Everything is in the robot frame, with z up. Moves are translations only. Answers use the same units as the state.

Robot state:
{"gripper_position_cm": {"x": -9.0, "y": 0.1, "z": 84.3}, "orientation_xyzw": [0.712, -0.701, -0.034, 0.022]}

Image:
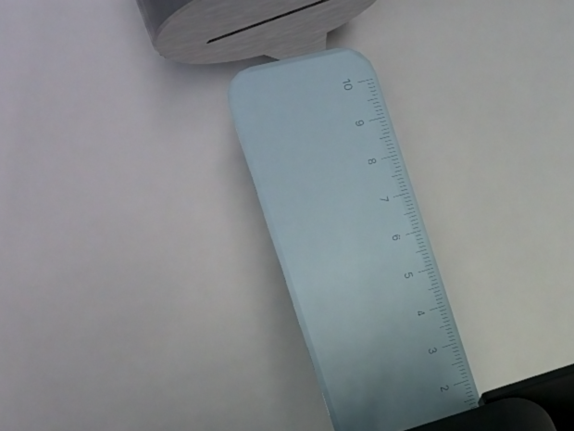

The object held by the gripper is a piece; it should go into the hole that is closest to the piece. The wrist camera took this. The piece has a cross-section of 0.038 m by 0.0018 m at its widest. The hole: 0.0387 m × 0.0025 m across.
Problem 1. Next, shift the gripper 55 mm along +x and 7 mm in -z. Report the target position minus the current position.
{"x": 5.5, "y": 0.0, "z": -0.7}
